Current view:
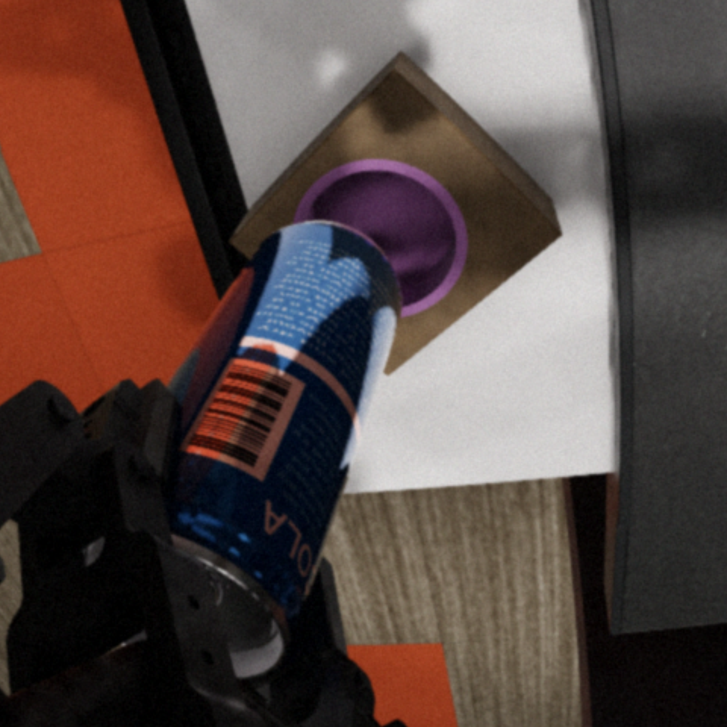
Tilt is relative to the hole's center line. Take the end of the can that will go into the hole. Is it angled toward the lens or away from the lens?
Toward the lens
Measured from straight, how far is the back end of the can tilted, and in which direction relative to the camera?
5°, away from the camera
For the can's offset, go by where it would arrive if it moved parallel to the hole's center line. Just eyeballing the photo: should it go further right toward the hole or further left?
It should go further right.
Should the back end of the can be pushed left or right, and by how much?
Right, 5°
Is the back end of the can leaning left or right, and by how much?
Left, 5°
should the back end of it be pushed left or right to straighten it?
right
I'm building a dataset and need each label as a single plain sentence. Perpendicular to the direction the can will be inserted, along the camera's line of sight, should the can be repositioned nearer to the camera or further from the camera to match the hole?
It should be repositioned nearer to the camera.
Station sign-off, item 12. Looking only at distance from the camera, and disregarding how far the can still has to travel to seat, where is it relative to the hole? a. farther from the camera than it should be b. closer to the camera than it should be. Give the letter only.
a
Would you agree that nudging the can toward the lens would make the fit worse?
No
